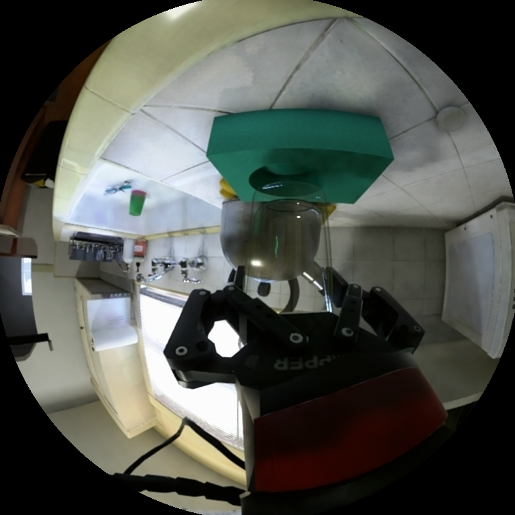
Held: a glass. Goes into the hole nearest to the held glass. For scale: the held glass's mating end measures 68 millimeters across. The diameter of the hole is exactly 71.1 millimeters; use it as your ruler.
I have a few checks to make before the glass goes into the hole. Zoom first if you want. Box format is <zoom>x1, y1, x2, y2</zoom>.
<zoom>150, 110, 440, 400</zoom>
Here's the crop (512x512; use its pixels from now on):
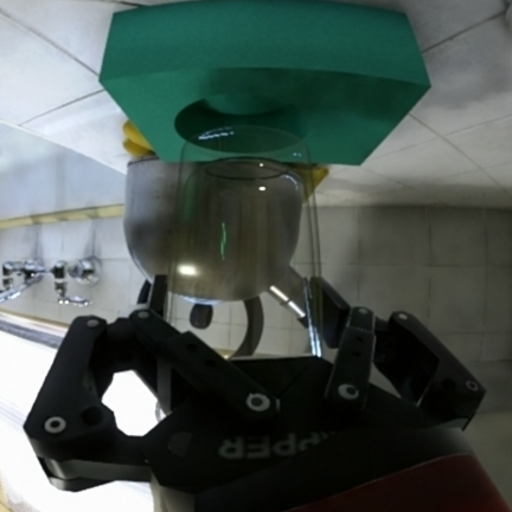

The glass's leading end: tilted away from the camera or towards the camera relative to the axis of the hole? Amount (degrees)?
4 deg towards

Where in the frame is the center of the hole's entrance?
(242, 128)

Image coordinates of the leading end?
(245, 146)

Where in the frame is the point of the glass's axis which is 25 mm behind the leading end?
(245, 194)

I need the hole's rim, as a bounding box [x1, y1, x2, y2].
[174, 93, 310, 153]

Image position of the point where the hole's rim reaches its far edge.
(242, 153)

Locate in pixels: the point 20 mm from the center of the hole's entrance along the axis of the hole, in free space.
(242, 163)

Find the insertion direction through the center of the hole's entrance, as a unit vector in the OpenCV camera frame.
[0.04, -1.00, 0.04]

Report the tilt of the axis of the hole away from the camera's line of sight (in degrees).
64

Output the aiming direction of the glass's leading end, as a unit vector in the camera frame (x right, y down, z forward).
[0.02, -1.00, -0.03]

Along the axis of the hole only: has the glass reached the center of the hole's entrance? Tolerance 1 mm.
No

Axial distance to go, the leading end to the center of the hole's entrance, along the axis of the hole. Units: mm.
11.7 mm

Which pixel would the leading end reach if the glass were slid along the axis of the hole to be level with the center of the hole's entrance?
(244, 125)

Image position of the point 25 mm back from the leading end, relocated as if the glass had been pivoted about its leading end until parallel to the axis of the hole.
(244, 193)

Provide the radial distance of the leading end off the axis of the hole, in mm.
3.9
